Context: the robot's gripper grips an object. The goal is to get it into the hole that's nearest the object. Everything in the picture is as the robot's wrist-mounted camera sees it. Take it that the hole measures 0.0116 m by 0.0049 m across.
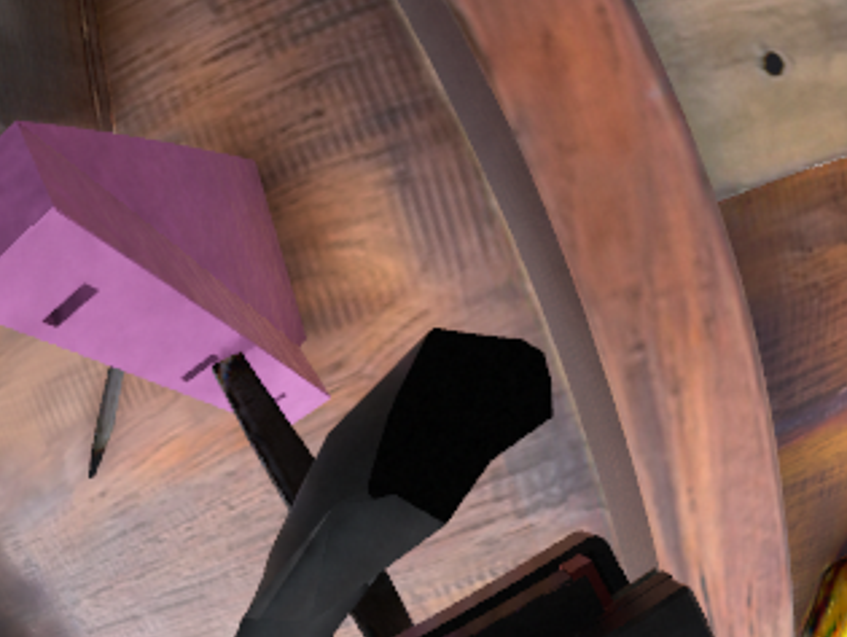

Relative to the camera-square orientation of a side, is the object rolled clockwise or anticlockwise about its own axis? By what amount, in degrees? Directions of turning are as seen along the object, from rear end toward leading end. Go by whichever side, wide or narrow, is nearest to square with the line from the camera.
Hard to tell from this view: somewhere between 31° clockwise and 2° anticlockwise. A closer look or another angle would help.
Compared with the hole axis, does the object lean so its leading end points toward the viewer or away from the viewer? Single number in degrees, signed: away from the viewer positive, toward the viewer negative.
0
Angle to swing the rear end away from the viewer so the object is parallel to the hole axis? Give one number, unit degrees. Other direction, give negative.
0
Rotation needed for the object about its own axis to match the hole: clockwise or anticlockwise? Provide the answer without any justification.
anticlockwise
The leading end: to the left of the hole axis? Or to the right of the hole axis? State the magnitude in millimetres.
right, 7.0 mm
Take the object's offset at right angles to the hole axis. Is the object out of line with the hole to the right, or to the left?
right
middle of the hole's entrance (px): [200, 367]
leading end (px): [226, 360]
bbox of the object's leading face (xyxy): [211, 350, 241, 371]
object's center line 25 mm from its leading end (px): [272, 438]
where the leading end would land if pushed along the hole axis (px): [224, 357]
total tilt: 0°
